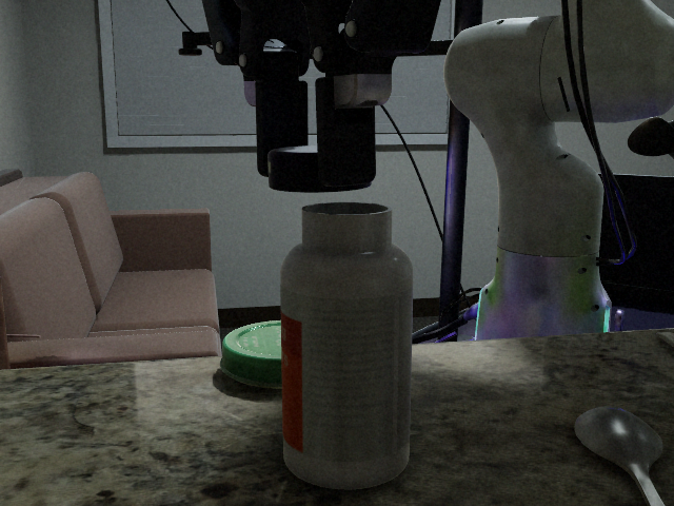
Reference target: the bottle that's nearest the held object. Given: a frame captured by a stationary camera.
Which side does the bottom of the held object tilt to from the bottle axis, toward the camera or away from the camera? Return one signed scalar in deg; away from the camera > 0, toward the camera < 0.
+1
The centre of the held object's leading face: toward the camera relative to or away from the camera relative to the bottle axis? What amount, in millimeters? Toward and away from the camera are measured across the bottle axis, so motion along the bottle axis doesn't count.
Hard to tell from this view: probably between 4.0 mm away and 16.0 mm away. I'd look again from closer, or from another side.
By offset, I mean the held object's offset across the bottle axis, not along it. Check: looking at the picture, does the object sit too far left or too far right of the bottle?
Too far left
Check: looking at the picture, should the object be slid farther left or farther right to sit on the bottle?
Farther right
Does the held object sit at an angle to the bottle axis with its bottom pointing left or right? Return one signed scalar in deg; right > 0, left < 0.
+1
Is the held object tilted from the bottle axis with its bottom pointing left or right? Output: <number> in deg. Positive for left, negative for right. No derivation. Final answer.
-1
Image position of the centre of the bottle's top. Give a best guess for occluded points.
[346, 208]
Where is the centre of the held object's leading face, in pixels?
[320, 186]
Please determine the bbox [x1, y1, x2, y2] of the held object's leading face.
[268, 180, 371, 192]
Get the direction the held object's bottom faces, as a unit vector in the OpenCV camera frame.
[0.02, 0.98, 0.21]
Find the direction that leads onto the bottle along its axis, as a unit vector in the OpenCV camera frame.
[0.00, 0.98, 0.20]
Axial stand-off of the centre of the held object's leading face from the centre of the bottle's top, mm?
7.0 mm
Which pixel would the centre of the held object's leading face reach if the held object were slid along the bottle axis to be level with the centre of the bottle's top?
[320, 203]
